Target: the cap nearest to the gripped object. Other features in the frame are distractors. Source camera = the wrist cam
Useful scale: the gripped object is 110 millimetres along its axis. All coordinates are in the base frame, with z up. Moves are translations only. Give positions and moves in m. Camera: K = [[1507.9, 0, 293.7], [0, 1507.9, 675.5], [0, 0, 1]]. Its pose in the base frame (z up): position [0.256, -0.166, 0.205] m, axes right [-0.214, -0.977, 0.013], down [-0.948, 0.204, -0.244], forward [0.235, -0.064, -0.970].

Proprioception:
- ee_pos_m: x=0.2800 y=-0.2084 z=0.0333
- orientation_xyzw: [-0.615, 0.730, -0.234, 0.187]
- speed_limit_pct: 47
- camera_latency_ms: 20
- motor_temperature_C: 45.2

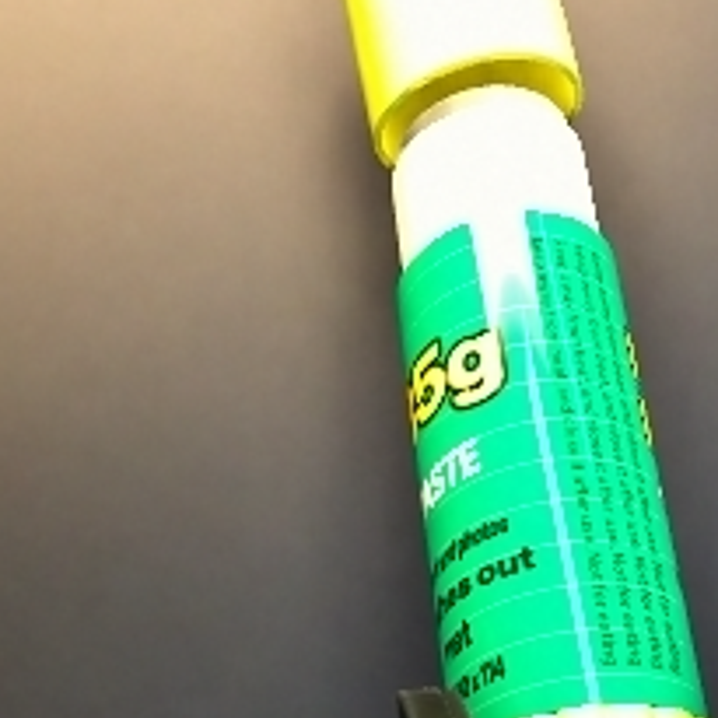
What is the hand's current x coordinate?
0.2800

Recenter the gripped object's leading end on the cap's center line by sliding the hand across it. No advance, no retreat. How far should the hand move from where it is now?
x=0.0000 y=0.0002 z=0.0015

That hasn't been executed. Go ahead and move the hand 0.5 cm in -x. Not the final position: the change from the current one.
x=-0.0050 y=0.0000 z=0.0000
